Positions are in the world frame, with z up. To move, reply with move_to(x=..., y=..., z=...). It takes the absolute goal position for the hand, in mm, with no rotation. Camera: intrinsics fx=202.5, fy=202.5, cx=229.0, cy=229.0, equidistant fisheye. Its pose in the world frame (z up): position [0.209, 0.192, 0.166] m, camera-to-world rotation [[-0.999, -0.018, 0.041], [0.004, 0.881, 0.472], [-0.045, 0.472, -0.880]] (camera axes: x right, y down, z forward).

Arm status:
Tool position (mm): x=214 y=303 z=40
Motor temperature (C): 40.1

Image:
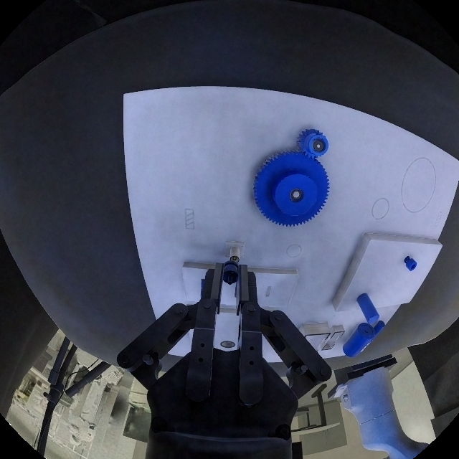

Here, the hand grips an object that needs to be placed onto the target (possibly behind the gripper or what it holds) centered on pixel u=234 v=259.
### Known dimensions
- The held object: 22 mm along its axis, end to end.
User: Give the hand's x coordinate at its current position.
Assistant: 214
